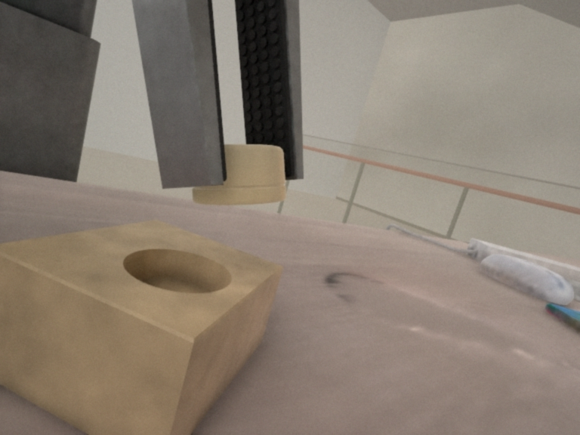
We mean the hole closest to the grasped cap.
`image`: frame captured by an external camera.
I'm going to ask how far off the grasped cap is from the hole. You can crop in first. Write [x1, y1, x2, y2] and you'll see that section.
[10, 95, 350, 435]
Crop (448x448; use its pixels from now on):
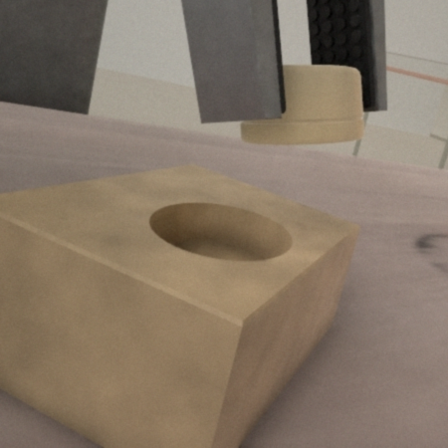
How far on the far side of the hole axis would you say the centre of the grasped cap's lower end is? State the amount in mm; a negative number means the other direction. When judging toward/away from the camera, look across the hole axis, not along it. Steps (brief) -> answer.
Bottom at (303, 138), hole at (224, 228)
Gap along the axis ≈ 22.3 mm
Pushed straight in, it lands at (282, 221)
Its miss has a component of 18.4 px to the far side
Scale that way ≈ 1.51 px/mm
Offset = 18.4 / 1.51 = 12.2 mm
So: 12.2
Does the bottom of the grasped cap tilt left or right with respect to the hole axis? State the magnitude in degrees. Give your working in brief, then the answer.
Bottom at (303, 138)
10 mm back along its center line: (302, 98)
If it were straight, that would be at (314, 100)
The difference has a component of 11.5 px left
At about 4.12 px/mm, that's 11.5 / 4.12 = 2.8 mm
Its rear end leans asin(2.8 / 10) = 16° that way, so its bottom points right
So: right, 16°
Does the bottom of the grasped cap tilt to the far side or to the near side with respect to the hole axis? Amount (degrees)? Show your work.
If it were straight, the grasped cap would be seen about 81° from end-on
It's seen about 85° from end-on
Its rear end leans 85 - 81 = 4° to the far side, so its bottom points to the near side
So: near side, 4°
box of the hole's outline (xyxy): [149, 202, 292, 260]
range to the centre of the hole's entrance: 10.5 cm
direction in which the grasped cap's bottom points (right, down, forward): [0.01, 0.99, 0.14]
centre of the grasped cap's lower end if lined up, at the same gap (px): (247, 133)
